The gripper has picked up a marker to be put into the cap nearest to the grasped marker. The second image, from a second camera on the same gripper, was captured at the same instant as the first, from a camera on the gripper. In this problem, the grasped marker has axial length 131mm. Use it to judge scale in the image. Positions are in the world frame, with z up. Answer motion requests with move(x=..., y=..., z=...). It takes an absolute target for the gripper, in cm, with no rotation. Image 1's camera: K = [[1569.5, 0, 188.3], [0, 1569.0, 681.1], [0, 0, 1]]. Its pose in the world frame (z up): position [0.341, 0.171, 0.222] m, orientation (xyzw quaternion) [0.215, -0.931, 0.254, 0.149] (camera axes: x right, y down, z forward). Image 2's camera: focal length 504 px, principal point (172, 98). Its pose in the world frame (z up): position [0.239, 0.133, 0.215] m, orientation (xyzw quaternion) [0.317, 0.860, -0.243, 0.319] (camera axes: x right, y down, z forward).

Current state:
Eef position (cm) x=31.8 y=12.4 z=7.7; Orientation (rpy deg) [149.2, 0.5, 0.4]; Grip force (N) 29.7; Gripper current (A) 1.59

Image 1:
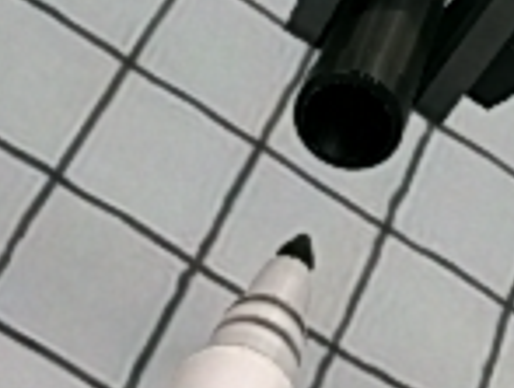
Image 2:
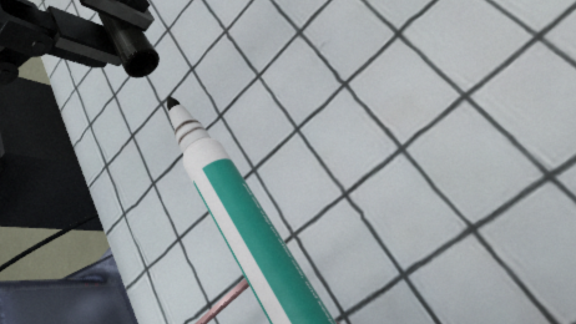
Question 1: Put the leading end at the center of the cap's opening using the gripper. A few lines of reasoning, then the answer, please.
Now at x=31.8 y=12.4 z=7.7
Move by x=0.2 y=-2.2 z=0.3
x: 31.8 + 0.2 = 32.0
y: 12.4 - 2.2 = 10.2
z: 7.7 + 0.3 = 8.0
Answer: move(x=32.0, y=10.2, z=8.0)
